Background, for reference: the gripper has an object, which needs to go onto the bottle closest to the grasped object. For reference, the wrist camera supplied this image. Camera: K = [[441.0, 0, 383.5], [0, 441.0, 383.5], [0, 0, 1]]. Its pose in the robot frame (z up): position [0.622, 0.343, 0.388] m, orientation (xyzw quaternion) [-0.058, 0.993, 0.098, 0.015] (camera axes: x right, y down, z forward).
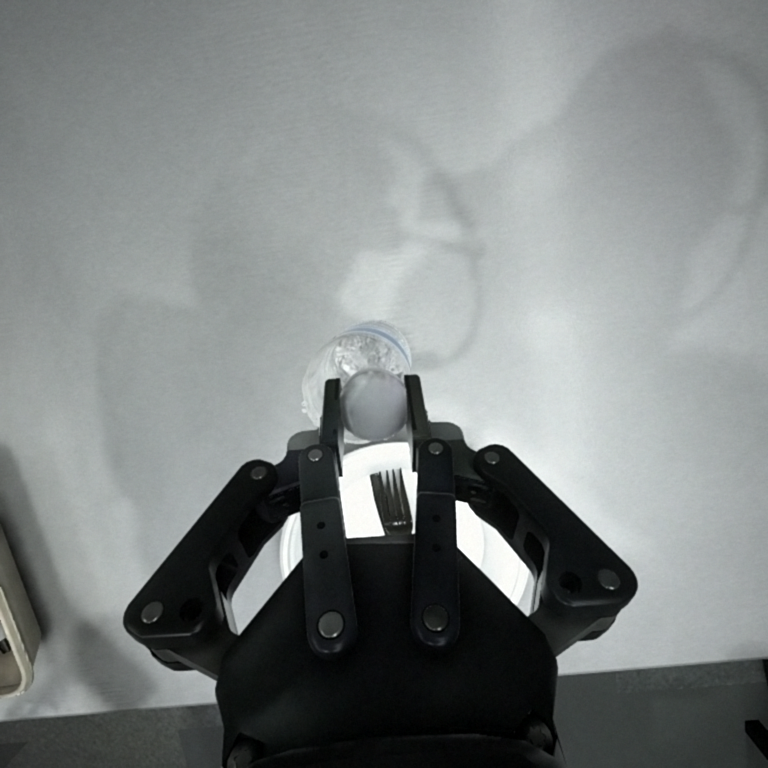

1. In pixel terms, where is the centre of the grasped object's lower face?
[374, 400]
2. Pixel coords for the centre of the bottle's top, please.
[345, 411]
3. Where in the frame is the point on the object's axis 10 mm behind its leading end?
[374, 406]
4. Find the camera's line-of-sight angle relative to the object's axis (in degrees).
13°
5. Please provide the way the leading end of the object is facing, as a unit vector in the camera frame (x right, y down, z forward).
[-0.02, -0.18, 0.98]
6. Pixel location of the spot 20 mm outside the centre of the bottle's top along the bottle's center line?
[339, 424]
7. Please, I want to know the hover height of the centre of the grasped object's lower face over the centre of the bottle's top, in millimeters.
7.4 mm
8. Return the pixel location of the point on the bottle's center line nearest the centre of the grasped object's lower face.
[343, 415]
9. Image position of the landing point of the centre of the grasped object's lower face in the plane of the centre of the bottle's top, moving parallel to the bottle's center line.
[375, 397]
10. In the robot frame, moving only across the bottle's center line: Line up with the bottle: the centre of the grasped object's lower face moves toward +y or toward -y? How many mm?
+y, 8.3 mm
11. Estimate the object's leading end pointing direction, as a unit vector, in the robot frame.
[0.06, 0.02, -1.00]
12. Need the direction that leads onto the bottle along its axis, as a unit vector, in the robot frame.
[0.00, 0.00, -1.00]
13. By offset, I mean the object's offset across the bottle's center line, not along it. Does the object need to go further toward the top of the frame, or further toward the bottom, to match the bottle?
Further toward the bottom
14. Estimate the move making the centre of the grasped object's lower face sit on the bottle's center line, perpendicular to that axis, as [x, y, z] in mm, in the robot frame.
[12.5, 8.3, 0.0]
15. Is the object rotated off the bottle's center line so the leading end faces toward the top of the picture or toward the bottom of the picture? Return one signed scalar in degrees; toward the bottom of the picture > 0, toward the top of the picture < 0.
1
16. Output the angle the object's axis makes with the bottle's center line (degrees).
4°
